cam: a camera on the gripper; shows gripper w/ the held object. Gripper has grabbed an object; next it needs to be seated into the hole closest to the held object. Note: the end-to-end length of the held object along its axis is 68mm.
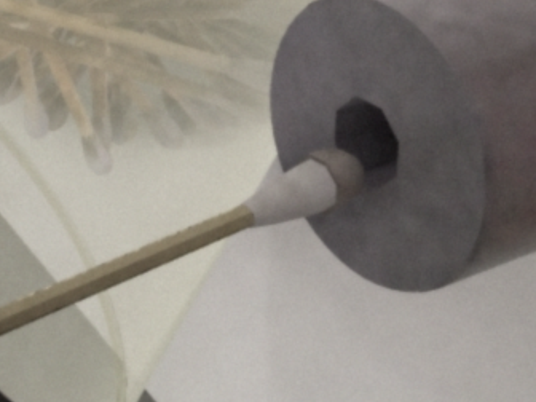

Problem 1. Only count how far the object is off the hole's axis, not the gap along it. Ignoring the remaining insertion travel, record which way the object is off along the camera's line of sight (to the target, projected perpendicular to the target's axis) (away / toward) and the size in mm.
Away, 1.5 mm
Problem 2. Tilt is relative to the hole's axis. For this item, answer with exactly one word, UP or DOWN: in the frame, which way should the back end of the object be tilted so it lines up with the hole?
UP
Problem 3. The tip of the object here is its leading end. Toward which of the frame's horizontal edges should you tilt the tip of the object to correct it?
Toward the bottom edge
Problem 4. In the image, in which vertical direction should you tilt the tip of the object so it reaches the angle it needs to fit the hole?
Down
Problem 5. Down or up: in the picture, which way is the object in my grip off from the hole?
down
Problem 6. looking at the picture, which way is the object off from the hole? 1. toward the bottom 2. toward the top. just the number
1
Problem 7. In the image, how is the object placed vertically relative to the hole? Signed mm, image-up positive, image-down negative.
-1.9 mm
